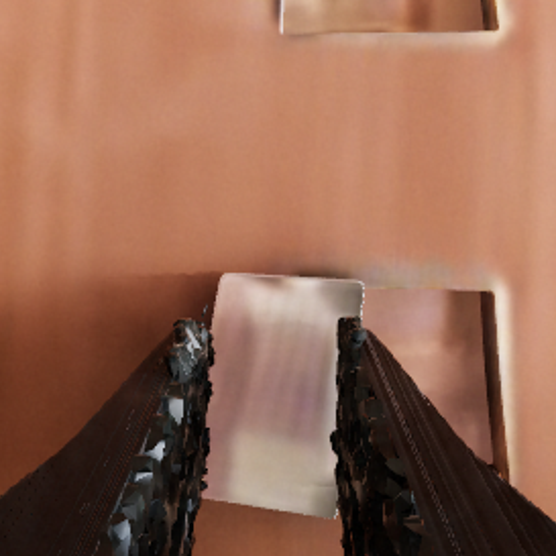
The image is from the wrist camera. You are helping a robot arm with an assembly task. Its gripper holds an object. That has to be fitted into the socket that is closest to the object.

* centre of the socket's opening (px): (387, 384)
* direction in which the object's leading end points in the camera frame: [-0.01, 0.09, 1.00]
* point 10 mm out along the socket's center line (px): (396, 401)
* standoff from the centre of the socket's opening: 3 mm
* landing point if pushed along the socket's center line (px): (275, 376)
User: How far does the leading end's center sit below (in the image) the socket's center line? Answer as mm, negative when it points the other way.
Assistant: -1
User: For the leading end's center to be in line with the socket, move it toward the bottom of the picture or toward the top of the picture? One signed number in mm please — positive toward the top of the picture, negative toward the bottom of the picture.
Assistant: -1
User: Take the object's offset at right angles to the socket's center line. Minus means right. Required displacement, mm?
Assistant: -18 mm
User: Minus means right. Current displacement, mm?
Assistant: 18 mm
